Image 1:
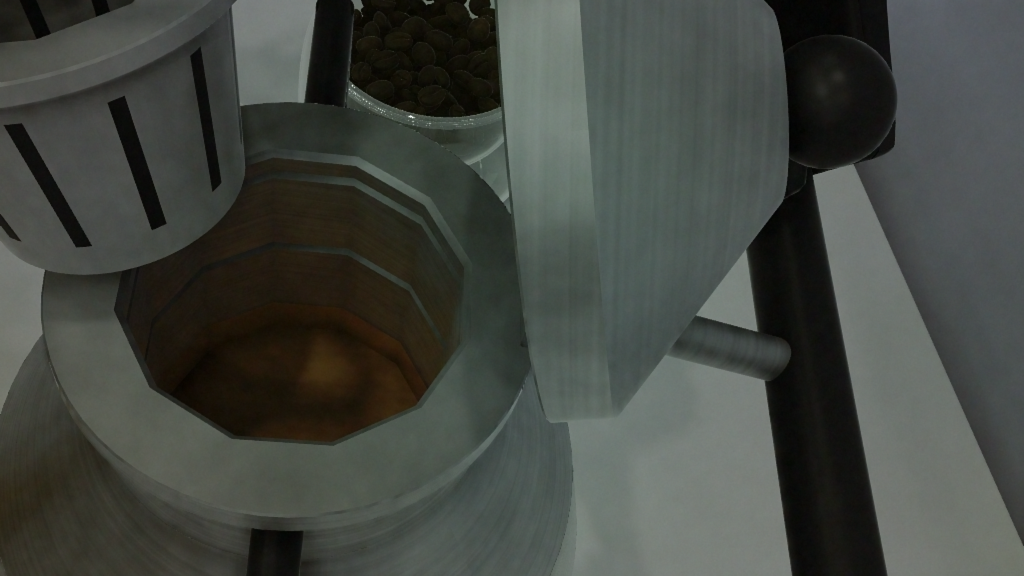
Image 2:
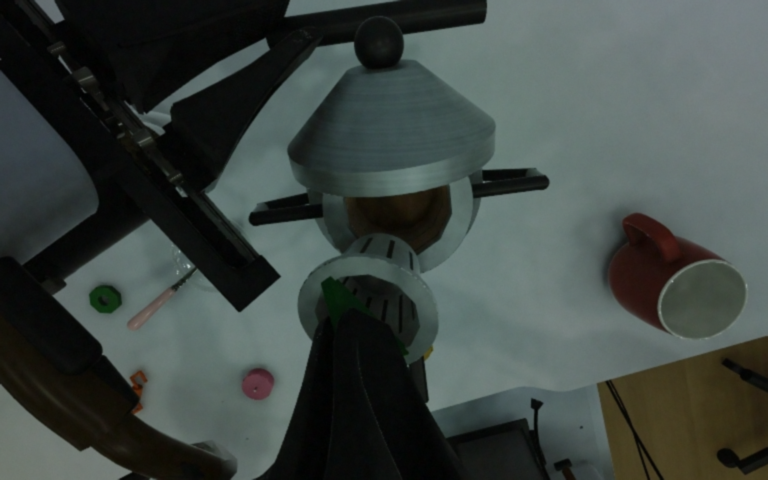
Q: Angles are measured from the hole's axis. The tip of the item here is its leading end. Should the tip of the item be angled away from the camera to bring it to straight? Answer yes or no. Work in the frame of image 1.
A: yes

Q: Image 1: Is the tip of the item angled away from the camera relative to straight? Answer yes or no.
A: no

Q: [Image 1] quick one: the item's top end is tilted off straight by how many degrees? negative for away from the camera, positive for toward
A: -12°

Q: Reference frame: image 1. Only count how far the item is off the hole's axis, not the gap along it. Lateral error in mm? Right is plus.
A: -23.0 mm

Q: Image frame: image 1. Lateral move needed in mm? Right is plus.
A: 23.0 mm

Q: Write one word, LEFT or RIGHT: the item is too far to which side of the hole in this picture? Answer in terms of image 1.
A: LEFT

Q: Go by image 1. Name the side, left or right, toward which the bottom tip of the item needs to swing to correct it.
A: left

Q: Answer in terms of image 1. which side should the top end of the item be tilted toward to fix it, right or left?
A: right

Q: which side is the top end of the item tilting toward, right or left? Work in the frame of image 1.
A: left

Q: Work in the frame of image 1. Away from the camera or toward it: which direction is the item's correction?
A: Toward the camera.
